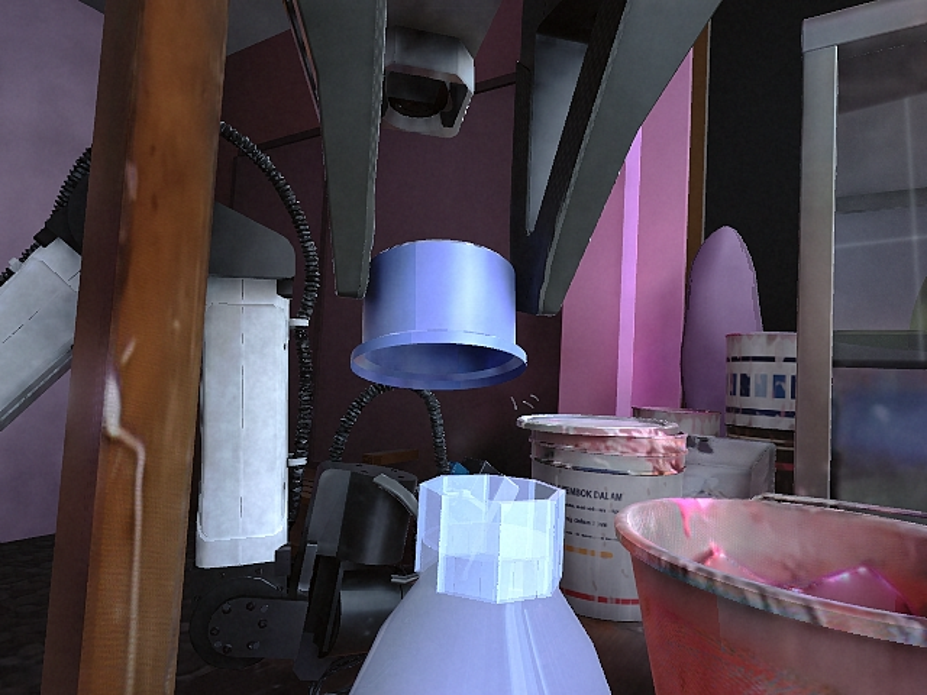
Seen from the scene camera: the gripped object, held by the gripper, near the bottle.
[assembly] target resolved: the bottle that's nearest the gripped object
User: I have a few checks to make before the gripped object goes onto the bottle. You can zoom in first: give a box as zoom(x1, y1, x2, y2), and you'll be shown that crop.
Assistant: zoom(290, 130, 710, 550)
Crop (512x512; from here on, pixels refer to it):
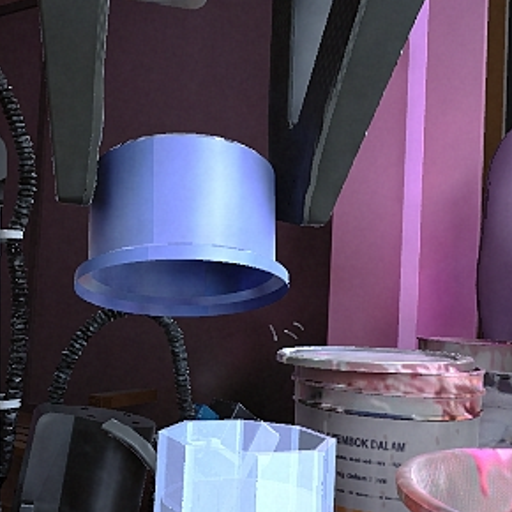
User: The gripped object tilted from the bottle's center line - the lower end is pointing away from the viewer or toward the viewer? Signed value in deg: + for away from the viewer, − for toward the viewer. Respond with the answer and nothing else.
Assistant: -14.5
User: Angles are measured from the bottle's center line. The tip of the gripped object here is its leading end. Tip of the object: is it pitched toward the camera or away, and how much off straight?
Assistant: Toward, 14.5°
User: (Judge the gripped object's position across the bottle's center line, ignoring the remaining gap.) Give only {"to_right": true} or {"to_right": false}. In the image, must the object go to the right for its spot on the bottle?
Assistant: {"to_right": true}
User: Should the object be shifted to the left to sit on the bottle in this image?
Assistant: No
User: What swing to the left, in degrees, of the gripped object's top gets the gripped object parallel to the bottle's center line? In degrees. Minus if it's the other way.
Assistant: -3.5
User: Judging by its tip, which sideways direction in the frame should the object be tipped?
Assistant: Left
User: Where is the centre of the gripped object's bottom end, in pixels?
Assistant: x=182, y=292
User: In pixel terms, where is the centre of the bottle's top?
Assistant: x=248, y=435
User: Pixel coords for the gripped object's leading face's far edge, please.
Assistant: x=187, y=316
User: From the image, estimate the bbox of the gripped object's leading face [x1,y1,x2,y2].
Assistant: [74, 259, 288, 316]
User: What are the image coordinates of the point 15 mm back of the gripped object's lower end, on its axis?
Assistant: x=182, y=202
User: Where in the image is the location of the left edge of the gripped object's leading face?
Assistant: x=76, y=292
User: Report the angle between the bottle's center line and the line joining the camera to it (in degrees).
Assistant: 79.3
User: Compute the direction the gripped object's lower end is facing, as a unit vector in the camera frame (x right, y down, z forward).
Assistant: [0.01, 0.95, -0.30]
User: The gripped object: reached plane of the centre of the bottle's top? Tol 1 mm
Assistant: no
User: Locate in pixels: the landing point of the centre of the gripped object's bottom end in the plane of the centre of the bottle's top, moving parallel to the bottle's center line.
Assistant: x=174, y=432
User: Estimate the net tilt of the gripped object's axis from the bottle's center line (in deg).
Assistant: 14.9
